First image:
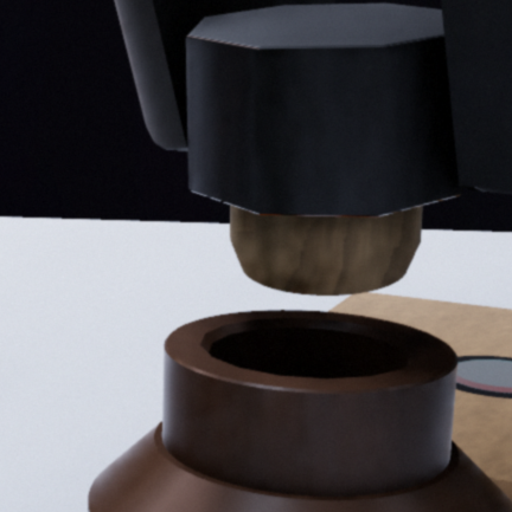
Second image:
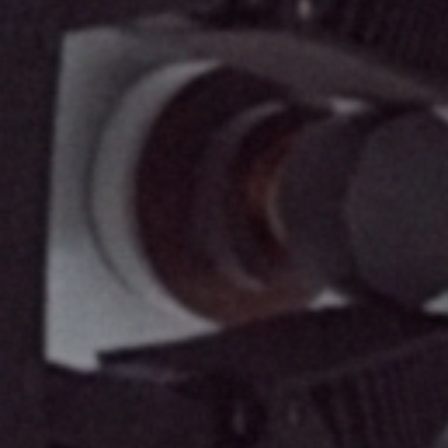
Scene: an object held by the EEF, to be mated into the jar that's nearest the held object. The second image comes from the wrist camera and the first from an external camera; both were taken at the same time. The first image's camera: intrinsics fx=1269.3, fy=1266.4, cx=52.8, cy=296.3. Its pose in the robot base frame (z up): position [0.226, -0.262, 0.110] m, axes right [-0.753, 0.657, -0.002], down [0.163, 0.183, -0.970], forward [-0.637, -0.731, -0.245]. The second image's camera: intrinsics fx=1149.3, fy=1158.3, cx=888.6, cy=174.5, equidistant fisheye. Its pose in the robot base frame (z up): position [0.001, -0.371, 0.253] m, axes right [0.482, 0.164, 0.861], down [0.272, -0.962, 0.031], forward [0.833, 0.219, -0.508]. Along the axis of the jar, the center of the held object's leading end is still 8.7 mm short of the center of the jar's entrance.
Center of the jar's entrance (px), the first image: [308, 345]
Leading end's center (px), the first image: [323, 268]
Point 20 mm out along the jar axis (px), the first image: [316, 178]
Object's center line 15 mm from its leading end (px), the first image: [325, 145]
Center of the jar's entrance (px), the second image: [302, 200]
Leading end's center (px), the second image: [310, 202]
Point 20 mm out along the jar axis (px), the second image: [361, 205]
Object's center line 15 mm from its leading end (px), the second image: [364, 205]
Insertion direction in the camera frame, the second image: [-0.86, -0.03, 0.51]
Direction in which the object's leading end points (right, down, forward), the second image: [-0.92, -0.02, 0.40]
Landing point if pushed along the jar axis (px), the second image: [286, 199]
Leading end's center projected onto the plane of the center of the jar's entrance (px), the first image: [319, 339]
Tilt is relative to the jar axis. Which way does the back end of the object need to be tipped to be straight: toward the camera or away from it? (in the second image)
The back end needs to be tipped toward the camera.
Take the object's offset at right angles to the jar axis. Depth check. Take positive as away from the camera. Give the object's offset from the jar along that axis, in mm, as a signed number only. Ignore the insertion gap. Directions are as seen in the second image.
-3.5
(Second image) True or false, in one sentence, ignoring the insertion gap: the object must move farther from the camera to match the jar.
True, it must move farther from the camera.
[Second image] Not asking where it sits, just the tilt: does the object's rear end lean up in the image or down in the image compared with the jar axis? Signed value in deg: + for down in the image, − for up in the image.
-2
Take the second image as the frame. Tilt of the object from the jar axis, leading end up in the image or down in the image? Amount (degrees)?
2° down
